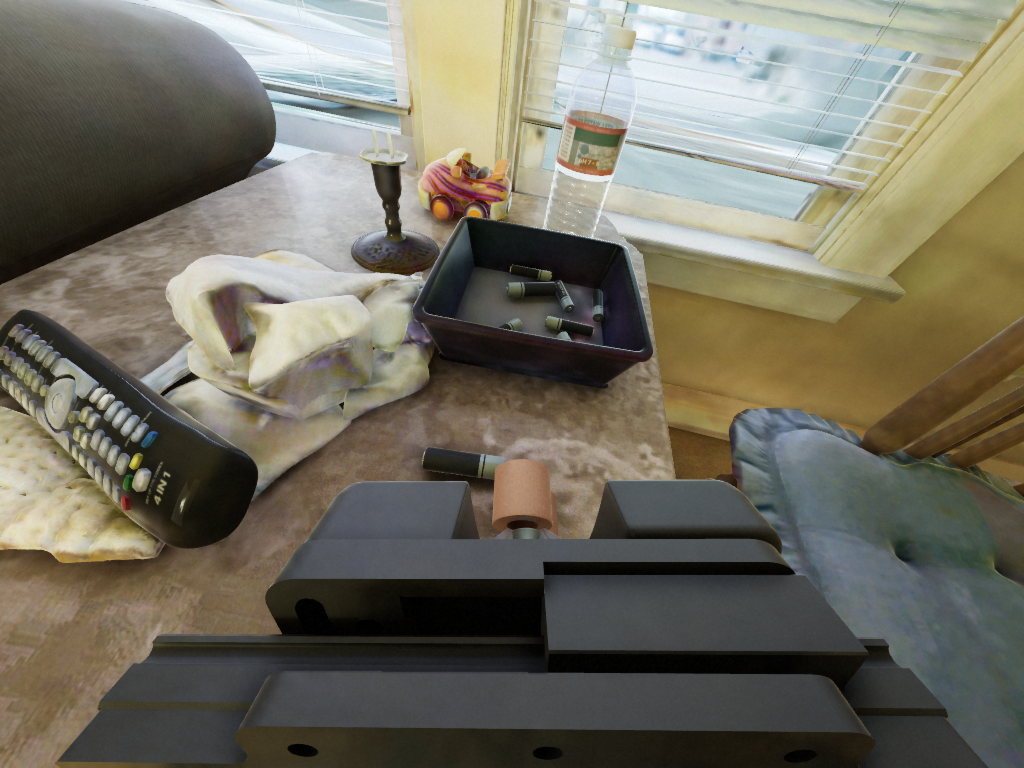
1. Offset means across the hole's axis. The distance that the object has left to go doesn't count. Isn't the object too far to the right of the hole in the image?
Yes
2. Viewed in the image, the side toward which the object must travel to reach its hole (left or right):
Left
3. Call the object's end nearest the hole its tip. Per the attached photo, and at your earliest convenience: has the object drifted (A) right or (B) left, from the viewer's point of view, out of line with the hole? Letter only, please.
A
